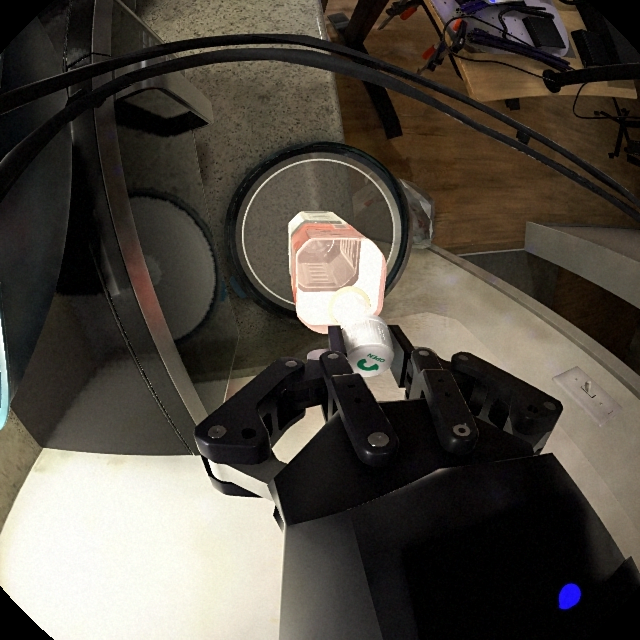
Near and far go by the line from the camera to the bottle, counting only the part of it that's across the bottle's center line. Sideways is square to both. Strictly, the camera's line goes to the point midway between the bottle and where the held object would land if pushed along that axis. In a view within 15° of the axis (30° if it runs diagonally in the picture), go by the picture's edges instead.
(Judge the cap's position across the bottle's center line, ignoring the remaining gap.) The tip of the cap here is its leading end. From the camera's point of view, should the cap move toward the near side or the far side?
Toward the far side.
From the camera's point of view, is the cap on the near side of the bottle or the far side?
The near side.
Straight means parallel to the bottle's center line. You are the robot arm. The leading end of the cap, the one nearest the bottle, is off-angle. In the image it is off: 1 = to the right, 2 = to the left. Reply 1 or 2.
1
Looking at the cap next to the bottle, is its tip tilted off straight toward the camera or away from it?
Its tip is tilted off toward the camera.
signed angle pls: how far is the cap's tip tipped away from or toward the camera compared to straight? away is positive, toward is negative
-12°
